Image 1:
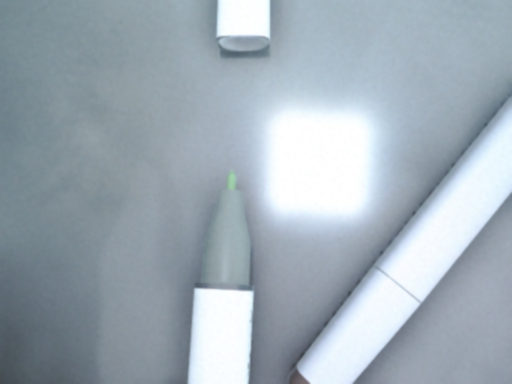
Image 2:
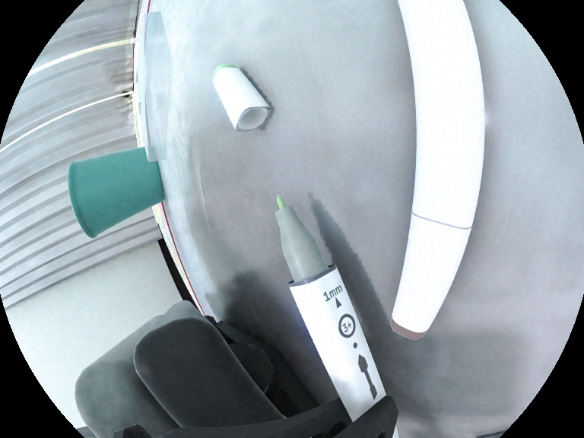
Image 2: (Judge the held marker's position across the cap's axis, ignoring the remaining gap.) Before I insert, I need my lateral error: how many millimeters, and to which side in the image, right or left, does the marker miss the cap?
6.3 mm, left
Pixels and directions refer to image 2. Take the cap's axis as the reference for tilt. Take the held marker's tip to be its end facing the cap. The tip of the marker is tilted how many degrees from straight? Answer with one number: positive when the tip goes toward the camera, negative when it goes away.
-3°
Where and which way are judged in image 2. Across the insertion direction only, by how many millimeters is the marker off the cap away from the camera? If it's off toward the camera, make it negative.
-2.6 mm
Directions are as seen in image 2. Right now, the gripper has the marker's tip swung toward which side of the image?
Right
